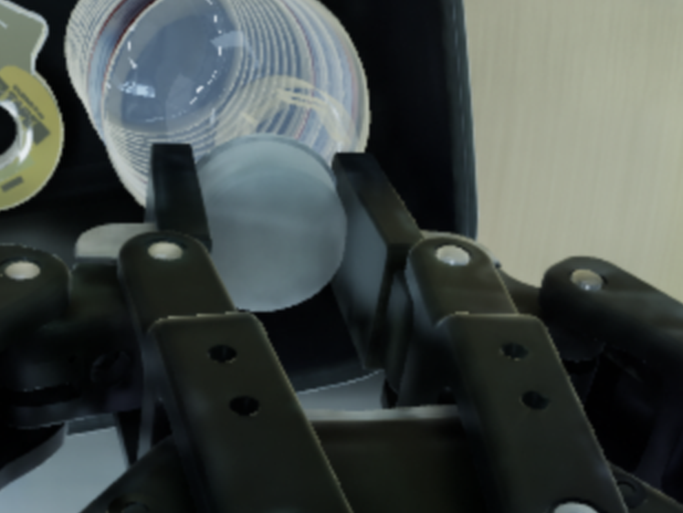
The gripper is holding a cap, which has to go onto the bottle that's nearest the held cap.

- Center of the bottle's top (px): (296, 153)
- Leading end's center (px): (258, 211)
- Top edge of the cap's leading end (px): (263, 132)
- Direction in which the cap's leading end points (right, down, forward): [0.00, -0.39, 0.92]
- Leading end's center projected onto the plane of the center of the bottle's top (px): (237, 187)
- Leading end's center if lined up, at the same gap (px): (323, 173)

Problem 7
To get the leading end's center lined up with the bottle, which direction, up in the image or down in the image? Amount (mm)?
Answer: 6 mm up

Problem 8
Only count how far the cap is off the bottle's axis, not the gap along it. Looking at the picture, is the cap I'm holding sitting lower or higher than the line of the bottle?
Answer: lower

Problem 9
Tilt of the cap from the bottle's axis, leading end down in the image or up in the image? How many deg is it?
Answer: 10° up

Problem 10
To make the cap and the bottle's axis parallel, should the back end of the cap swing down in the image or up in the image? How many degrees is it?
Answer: 10° up
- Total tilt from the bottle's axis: 12°
